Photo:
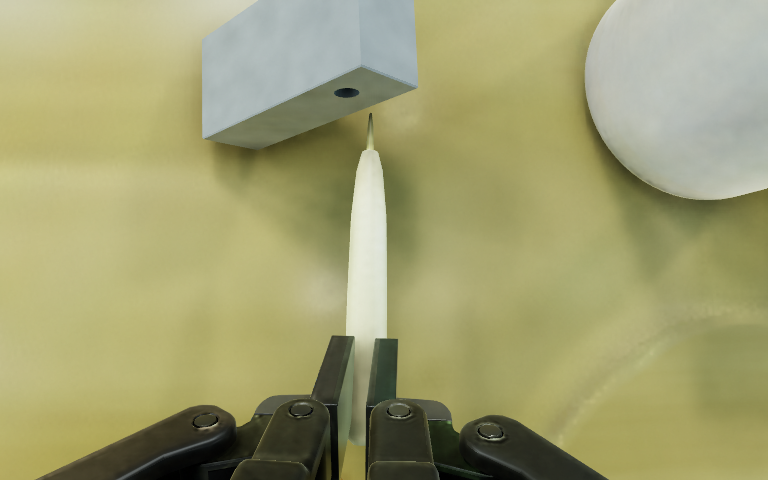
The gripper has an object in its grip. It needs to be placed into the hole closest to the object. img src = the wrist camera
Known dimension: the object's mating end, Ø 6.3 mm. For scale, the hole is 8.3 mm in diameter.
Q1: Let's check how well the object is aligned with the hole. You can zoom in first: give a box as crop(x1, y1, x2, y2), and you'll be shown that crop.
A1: crop(300, 60, 460, 220)
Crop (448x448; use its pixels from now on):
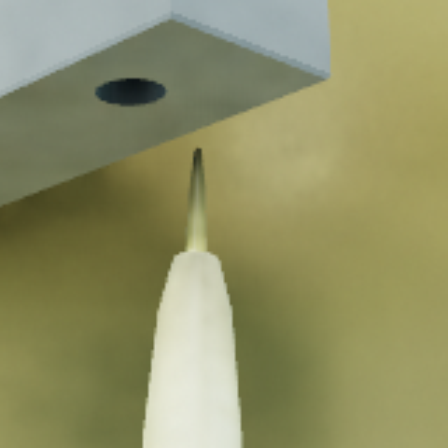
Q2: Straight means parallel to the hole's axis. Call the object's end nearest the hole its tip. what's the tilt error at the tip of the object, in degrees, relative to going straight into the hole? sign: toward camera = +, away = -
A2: -10°
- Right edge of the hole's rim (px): (167, 91)
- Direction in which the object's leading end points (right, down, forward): [0.01, -0.96, 0.30]
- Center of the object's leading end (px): (198, 149)
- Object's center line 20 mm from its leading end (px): (194, 303)
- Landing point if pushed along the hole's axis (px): (196, 113)
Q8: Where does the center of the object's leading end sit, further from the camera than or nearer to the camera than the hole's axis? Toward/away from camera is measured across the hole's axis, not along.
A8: Further
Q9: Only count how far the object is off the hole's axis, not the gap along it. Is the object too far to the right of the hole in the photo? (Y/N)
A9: Y
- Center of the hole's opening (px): (130, 92)
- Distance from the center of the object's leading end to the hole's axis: 10.6 mm
